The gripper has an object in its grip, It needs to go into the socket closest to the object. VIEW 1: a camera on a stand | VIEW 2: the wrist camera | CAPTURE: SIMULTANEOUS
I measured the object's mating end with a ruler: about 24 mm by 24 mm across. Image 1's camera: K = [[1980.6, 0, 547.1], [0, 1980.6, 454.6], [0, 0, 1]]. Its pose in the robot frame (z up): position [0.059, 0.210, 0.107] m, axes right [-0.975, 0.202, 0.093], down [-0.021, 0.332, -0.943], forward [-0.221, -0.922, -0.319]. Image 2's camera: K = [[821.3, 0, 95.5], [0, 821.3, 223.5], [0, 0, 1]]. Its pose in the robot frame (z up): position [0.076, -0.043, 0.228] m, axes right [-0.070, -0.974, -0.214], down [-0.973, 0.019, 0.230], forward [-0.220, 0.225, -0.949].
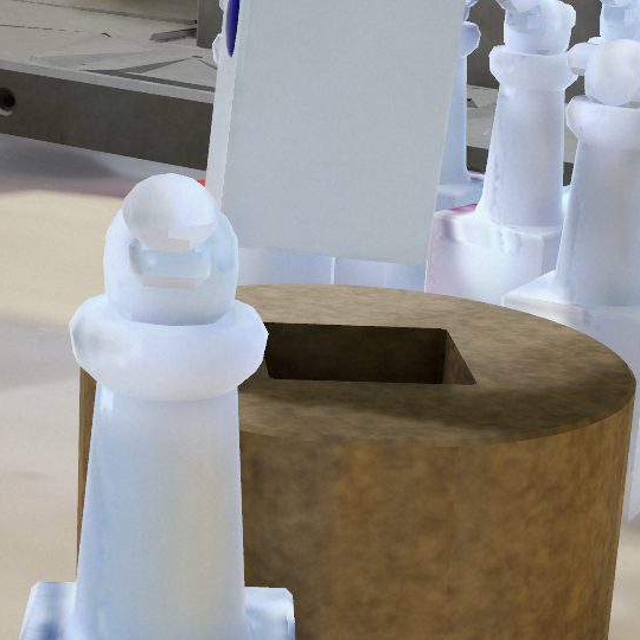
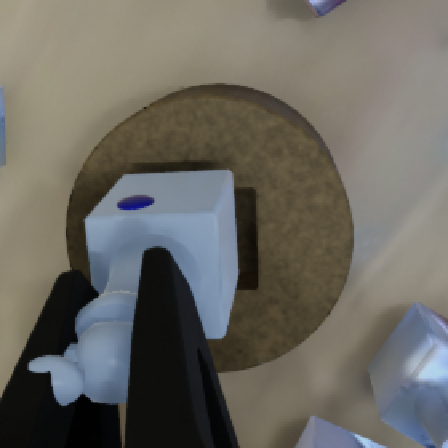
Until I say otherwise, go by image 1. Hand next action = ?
Swing the object's back end 4° to the left, pivoting on its leading end. Shift the object 7 mm to the right and 4 mm away from the viewer. Then guide it straight in.
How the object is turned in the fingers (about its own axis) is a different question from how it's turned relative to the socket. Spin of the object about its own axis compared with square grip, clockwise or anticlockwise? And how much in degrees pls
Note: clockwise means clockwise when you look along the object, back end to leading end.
Clockwise, 8°
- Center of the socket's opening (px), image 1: (362, 352)
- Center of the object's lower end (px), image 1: (311, 230)
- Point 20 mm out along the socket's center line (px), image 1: (373, 192)
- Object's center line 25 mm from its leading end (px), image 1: (338, 19)
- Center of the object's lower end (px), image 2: (180, 224)
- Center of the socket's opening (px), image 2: (204, 239)
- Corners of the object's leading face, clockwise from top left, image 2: (121, 174), (232, 168), (239, 275), (131, 277)
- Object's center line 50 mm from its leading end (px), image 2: (136, 316)
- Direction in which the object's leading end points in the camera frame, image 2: [0.24, -0.29, 0.93]
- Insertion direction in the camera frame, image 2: [0.21, -0.23, 0.95]
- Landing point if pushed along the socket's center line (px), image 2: (188, 209)
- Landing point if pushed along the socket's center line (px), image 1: (304, 358)
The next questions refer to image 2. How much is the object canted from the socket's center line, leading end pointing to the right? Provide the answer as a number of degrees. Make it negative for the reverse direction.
+1
